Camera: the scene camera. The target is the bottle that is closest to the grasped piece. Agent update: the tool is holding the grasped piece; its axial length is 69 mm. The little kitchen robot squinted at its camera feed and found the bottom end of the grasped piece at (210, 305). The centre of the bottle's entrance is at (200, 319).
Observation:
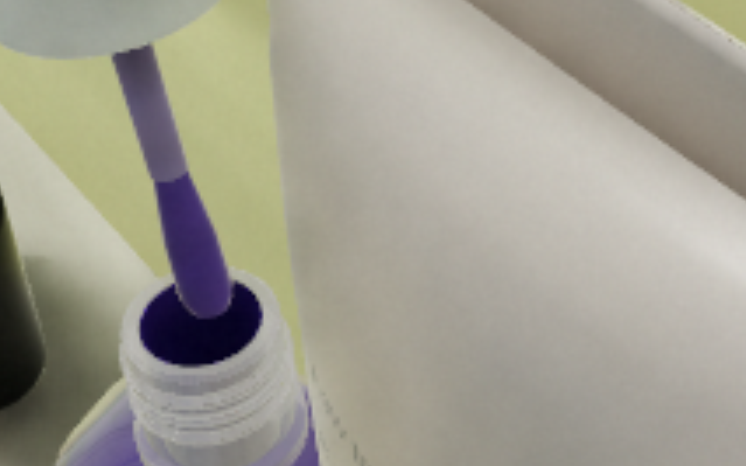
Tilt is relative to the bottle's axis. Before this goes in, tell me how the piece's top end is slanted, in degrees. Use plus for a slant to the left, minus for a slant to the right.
+4°

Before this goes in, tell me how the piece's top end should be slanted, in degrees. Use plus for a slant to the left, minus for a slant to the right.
-4°

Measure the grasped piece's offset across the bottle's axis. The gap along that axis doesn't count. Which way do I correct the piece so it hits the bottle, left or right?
left

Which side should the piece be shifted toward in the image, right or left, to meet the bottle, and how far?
Left, 1.0 mm

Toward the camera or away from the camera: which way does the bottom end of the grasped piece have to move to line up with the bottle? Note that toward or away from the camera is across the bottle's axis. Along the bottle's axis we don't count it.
Away

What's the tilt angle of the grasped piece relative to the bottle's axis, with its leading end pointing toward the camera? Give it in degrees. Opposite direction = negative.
8

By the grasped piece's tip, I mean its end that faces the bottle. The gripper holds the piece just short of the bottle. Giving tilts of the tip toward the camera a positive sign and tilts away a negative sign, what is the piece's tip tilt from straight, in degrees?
+8°

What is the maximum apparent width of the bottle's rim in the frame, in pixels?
121 px

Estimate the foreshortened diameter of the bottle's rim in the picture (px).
87 px

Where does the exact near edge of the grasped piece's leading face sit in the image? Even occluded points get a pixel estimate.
(214, 322)

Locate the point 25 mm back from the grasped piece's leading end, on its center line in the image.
(122, 19)

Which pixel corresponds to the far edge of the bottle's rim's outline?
(191, 277)

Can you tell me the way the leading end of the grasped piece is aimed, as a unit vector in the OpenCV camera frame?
[0.14, 0.78, 0.61]

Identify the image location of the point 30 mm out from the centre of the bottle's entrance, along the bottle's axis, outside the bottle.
(135, 7)

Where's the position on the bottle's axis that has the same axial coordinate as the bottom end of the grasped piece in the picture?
(192, 282)

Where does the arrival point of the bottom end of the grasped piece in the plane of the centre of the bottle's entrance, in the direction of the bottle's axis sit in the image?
(218, 342)

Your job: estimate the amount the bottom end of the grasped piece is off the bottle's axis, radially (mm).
2.8 mm
